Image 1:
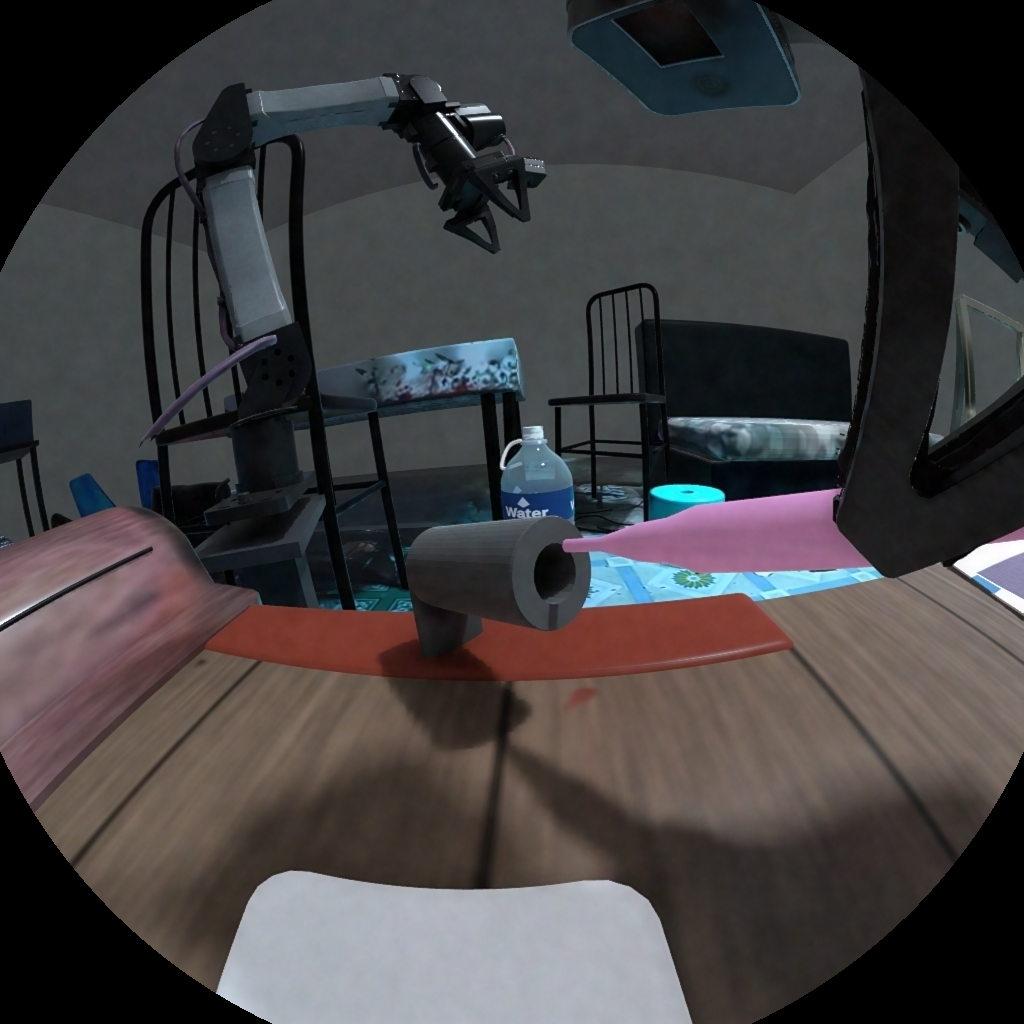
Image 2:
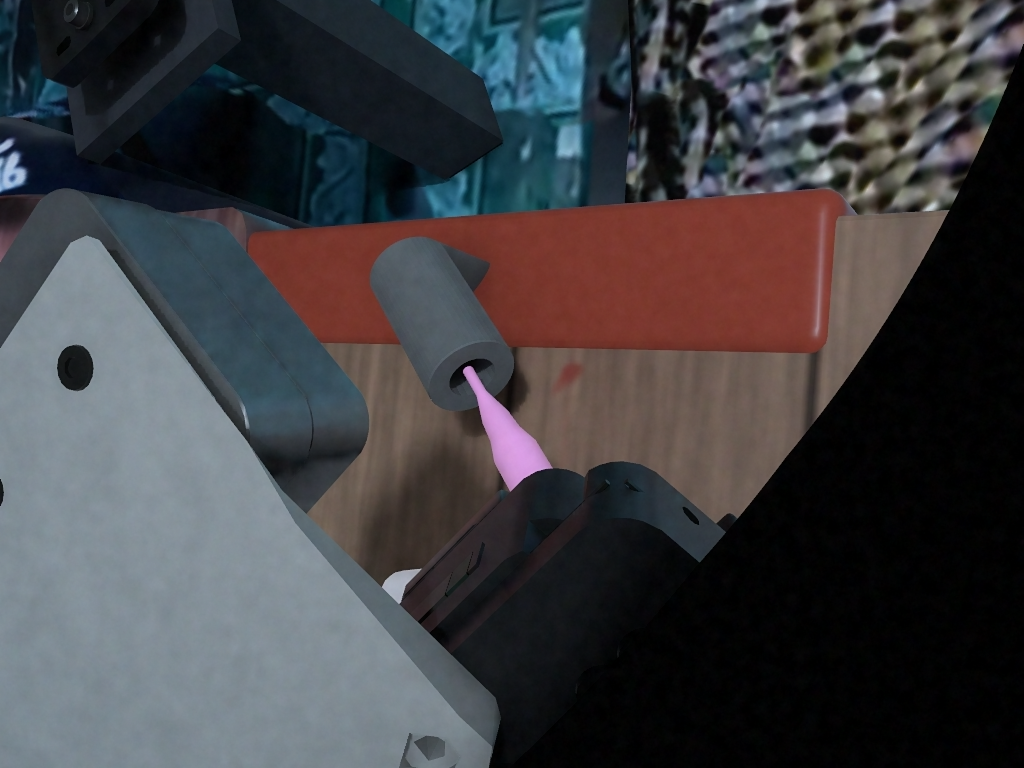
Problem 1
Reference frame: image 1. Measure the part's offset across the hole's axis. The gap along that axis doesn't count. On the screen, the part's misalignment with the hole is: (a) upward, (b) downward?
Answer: (a) upward

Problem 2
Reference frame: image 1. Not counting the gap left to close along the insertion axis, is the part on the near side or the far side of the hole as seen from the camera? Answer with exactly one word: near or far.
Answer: far

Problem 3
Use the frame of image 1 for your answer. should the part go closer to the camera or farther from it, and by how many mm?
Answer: closer to the camera, 0.8 mm

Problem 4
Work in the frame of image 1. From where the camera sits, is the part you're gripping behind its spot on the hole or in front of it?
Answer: Behind
